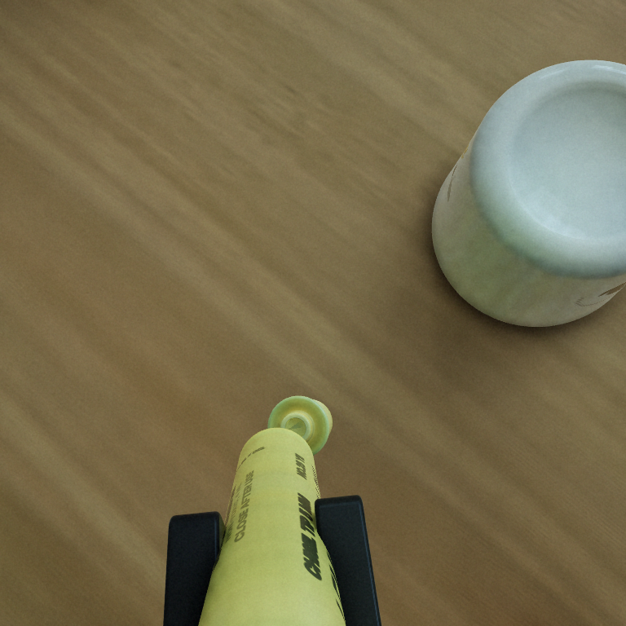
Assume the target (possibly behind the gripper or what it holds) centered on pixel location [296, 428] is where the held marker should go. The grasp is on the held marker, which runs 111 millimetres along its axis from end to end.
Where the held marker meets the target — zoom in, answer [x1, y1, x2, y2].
[190, 370, 320, 500]
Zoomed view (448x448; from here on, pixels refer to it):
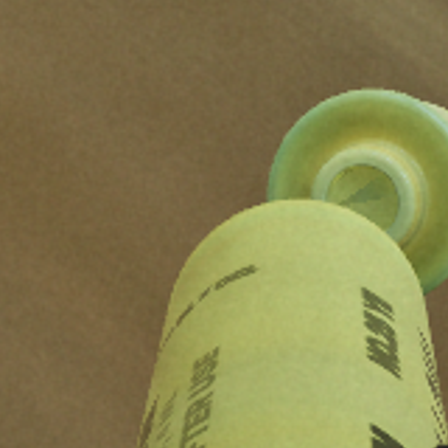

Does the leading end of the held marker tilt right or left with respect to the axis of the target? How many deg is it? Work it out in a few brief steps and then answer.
Leading end at (297, 324)
20 mm back along its center line: (295, 406)
If it were straight, that would be at (232, 367)
The difference has a component of 61.6 px right
At about 15.96 px/mm, that's 61.6 / 15.96 = 3.9 mm
Its back end leans asin(3.9 / 20) = 11° that way, so its leading end points left
Answer: Left, 11 degrees

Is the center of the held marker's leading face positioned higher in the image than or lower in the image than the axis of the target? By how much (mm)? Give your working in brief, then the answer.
Leading end at (297, 324), target at (364, 202)
Gap along the axis ≈ 28.4 mm
Pushed straight on, it lands at (364, 279)
Its miss has a component of 77.1 px down in the image
Scale that way ≈ 12.11 px/mm
Offset = 77.1 / 12.11 = 6.4 mm
Answer: Lower, 6.4 mm

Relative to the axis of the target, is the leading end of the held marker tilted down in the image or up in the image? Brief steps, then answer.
Leading end at (297, 324)
20 mm back along its center line: (295, 406)
If it were straight, that would be at (232, 367)
The difference has a component of 39.0 px down in the image
At about 16.8 px/mm, that's 39.0 / 16.8 = 2.3 mm
Its back end leans asin(2.3 / 20) = 7° that way, so its leading end points up in the image
Answer: Up
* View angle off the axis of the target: 11 degrees
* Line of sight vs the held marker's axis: 14 degrees
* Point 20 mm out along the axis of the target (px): (320, 222)
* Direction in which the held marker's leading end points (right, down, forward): [-0.05, 0.00, 1.00]
